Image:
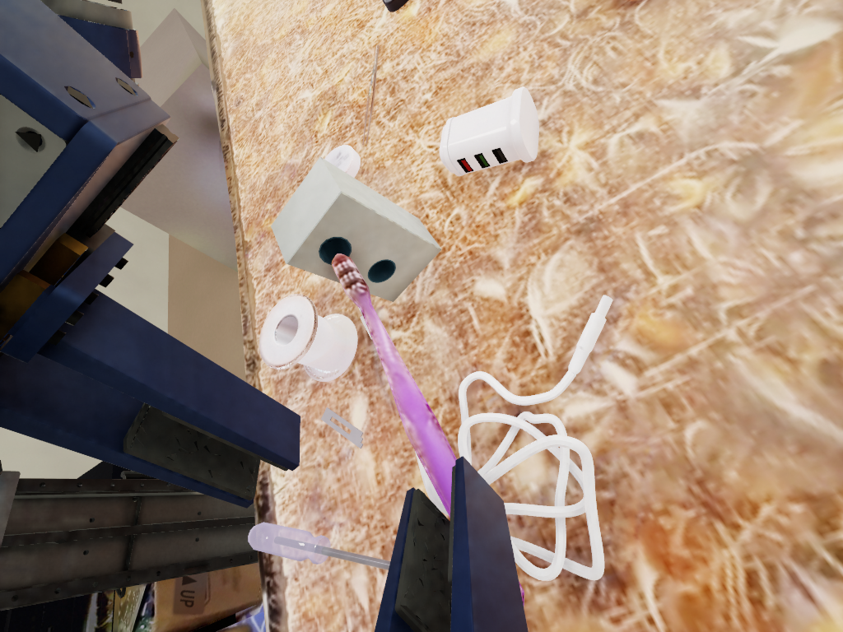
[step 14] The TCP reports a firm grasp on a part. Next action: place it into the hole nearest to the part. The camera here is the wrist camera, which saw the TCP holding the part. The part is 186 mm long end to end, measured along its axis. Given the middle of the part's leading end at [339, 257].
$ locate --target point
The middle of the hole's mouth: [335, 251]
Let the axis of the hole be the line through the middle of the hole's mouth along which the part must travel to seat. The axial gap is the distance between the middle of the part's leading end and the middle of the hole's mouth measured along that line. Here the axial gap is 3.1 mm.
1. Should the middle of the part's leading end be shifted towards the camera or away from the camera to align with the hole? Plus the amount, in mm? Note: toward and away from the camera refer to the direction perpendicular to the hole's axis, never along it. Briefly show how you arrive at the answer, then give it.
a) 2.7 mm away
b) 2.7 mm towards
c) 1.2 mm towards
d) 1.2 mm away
Leading end at [339, 257], hole at [335, 251]
Gap along the axis ≈ 3.1 mm
Pushed straight in, it lands at [337, 254]
Its miss has a component of 3.6 px away from the camera
Scale that way ≈ 1.31 px/mm
Offset = 3.6 / 1.31 = 2.7 mm
=> b
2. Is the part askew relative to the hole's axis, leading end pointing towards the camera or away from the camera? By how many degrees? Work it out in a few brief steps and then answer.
If it were straight, the part would be seen about 44° from end-on
It's seen about 50° from end-on
Its rear end leans 50 - 44 = 6° away from the camera, so its leading end points towards the camera
=> Towards, 6°
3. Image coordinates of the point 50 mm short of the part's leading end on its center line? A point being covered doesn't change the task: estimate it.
[373, 325]
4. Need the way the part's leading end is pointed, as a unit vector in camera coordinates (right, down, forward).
[-0.44, -0.77, 0.47]
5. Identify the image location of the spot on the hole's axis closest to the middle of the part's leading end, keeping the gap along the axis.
[337, 254]
